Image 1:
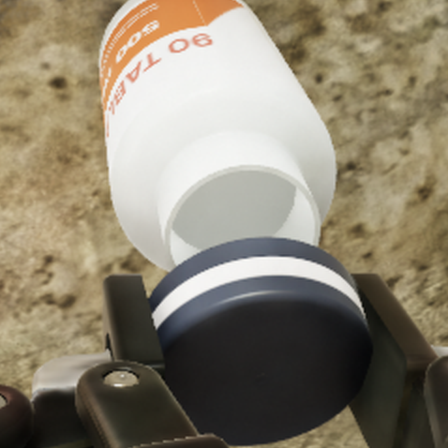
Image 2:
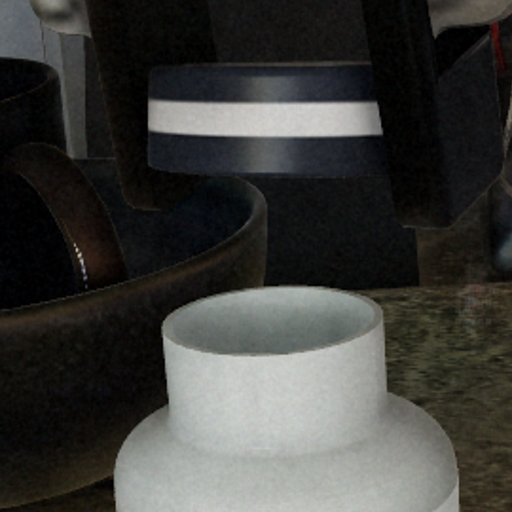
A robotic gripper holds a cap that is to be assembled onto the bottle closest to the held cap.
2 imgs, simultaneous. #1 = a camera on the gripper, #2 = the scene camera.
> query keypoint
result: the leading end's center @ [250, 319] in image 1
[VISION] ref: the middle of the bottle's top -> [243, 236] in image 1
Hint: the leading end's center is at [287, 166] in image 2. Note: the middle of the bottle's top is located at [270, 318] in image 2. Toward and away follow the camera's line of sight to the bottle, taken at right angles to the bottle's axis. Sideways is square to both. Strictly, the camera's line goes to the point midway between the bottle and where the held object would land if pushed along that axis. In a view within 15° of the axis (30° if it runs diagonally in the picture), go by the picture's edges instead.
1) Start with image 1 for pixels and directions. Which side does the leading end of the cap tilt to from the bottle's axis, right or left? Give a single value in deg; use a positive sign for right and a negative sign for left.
4
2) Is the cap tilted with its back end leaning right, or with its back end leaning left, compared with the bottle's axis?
Left
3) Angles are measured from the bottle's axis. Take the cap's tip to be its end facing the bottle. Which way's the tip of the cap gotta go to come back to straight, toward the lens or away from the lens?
Away
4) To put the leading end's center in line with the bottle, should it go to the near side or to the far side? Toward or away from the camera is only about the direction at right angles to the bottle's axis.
Near side
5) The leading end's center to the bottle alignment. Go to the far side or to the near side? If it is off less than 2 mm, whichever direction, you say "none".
Near side
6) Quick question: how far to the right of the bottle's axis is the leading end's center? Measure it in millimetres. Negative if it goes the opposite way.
-3.2
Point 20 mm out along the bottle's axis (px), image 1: [261, 293]
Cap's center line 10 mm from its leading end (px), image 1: [258, 360]
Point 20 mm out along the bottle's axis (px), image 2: [261, 185]
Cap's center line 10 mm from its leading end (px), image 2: [289, 95]
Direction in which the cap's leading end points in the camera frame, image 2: [0.01, 0.98, 0.18]
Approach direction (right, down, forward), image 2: [0.13, 0.95, 0.30]
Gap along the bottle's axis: 21.9 mm
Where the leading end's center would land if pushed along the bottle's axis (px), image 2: [297, 311]
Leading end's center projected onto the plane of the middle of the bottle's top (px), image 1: [232, 255]
